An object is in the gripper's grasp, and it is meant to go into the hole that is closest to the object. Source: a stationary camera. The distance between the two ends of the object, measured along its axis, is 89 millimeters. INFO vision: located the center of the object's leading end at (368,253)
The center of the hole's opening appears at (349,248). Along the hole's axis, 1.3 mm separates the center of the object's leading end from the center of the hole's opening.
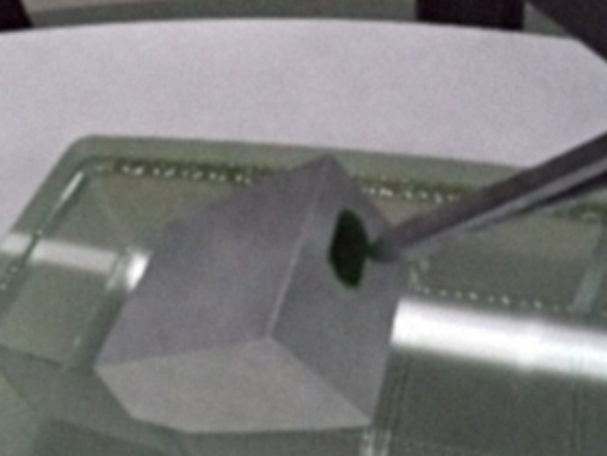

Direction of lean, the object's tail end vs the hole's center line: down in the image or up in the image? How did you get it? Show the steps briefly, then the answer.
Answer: Leading end at (368,253)
30 mm back along its center line: (569,177)
If it were straight, that would be at (577,192)
The difference has a component of 16.7 px up in the image
At about 8.95 px/mm, that's 16.7 / 8.95 = 1.9 mm
Its tail end leans asin(1.9 / 30) = 4° that way, so its leading end points down in the image
=> Up

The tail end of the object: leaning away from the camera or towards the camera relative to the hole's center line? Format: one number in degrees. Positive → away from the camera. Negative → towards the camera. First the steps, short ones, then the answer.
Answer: If it were straight, the object would be seen about 58° from end-on
It's seen about 55° from end-on
Its tail end leans 58 - 55 = 3° towards the camera, so its leading end points away from the camera
=> -3

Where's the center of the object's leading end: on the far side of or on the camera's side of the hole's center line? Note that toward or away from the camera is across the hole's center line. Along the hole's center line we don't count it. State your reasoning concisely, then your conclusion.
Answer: Leading end at (368,253), hole at (349,248)
Gap along the axis ≈ 1.3 mm
Pushed straight in, it lands at (360,255)
Its miss has a component of 8.8 px away from the camera
Scale that way ≈ 3.98 px/mm
Offset = 8.8 / 3.98 = 2.2 mm
=> Far side

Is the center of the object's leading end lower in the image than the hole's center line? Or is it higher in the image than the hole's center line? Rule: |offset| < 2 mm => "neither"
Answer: neither

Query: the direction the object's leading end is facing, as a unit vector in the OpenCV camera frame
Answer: [-0.63, 0.28, 0.73]

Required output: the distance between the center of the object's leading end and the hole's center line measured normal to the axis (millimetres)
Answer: 2.6
